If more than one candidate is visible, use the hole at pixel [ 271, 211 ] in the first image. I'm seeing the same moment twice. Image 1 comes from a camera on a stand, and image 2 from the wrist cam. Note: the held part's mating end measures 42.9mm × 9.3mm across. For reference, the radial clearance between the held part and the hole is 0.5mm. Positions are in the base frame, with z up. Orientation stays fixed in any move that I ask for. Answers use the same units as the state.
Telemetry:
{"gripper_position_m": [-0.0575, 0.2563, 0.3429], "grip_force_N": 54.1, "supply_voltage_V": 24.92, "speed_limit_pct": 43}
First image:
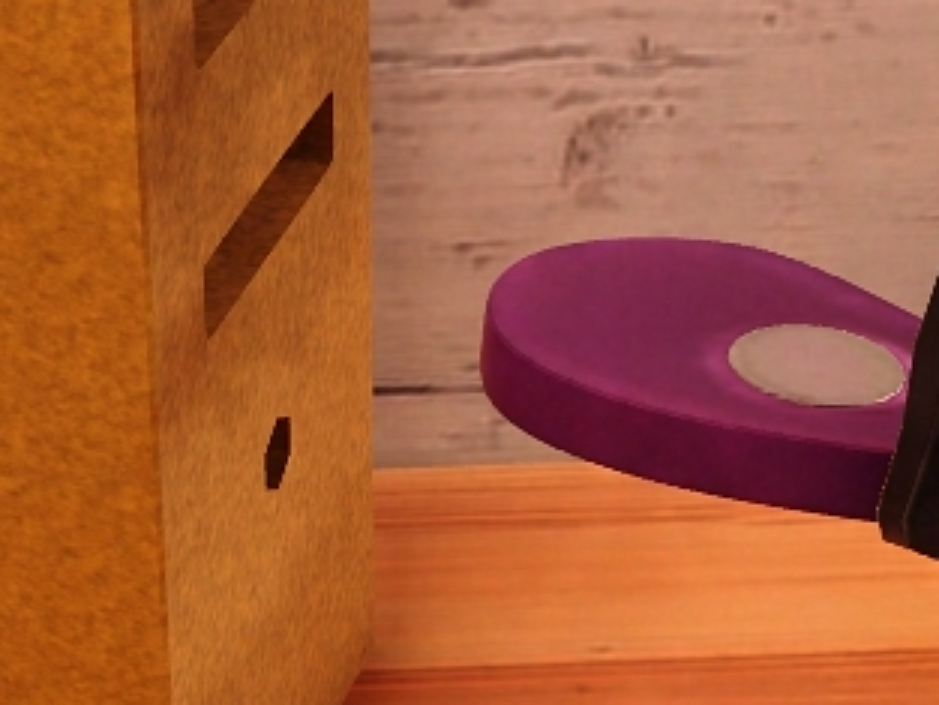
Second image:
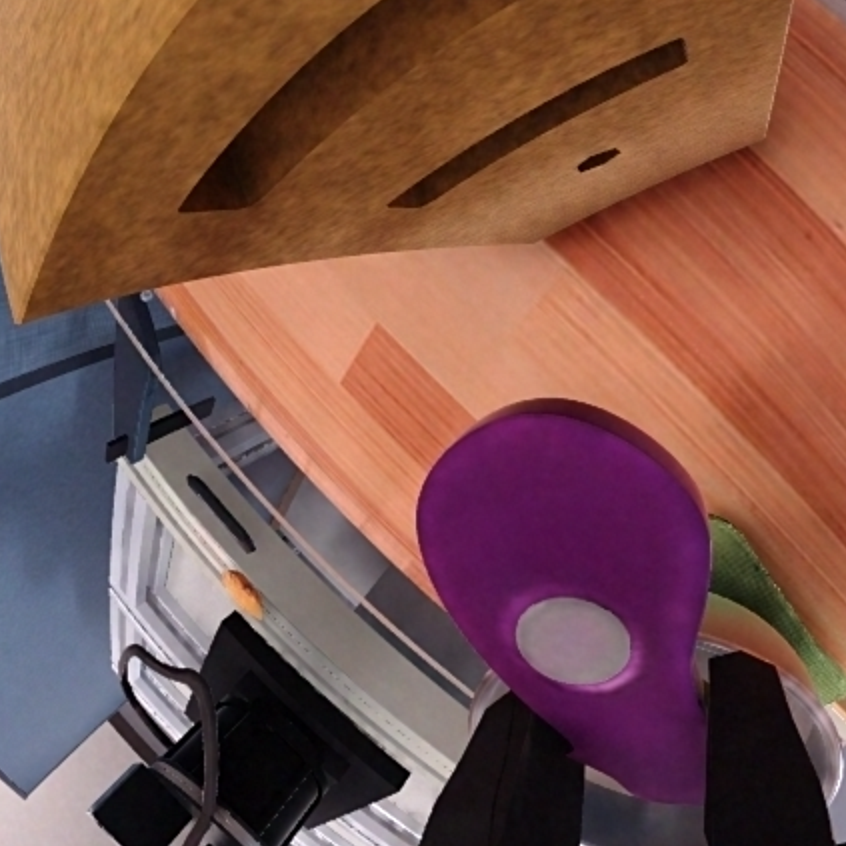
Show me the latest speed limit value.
43%
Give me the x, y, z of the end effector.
[-0.0575, 0.2563, 0.3429]
